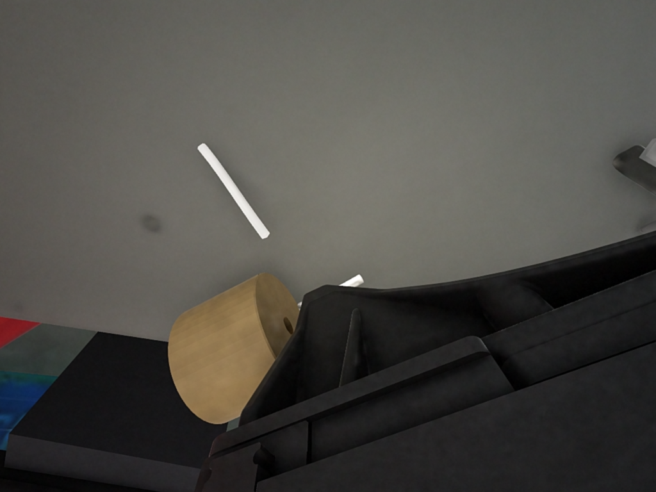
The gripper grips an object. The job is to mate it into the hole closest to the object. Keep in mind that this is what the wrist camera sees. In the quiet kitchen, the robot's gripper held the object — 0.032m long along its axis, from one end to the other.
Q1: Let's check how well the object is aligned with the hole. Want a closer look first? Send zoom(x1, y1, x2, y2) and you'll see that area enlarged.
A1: zoom(250, 260, 350, 360)
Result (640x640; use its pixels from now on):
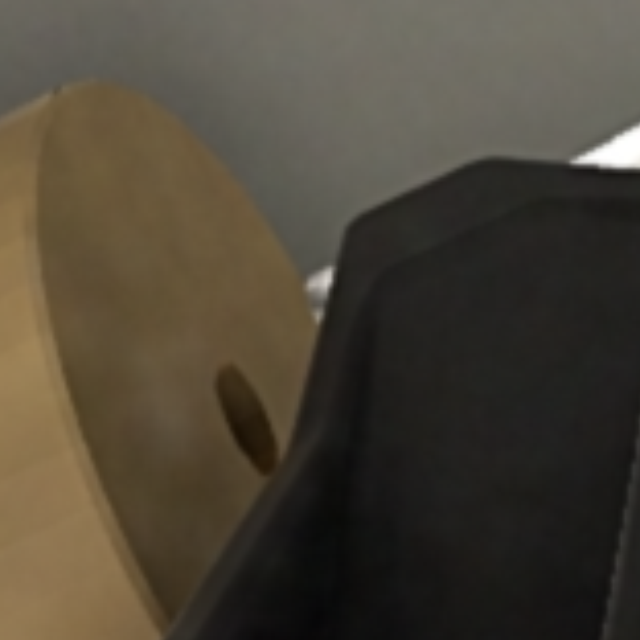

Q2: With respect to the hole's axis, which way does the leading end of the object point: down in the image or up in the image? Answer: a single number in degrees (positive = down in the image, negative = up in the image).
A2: -1

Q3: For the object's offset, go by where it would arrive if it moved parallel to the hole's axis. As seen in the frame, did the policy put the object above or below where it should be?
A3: Above

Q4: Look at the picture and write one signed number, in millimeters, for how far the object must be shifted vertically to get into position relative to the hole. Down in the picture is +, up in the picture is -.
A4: +5 mm

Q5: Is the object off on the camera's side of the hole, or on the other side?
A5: the other side

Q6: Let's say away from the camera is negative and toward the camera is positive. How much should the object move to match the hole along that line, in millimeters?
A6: +2 mm

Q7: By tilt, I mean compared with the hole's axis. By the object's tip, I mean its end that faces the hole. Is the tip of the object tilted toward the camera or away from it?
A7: away

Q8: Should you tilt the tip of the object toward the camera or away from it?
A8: toward

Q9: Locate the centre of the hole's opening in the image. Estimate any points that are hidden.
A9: (247, 418)

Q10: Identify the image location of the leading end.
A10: (317, 303)

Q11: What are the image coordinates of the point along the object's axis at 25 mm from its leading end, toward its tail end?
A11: (629, 158)

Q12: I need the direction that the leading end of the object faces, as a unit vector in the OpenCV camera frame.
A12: [-0.87, 0.44, 0.23]

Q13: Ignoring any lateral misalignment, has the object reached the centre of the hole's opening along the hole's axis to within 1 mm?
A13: No

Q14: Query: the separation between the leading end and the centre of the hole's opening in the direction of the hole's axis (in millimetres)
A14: 7 mm

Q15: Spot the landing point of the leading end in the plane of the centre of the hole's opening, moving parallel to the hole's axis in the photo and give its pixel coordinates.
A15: (226, 347)
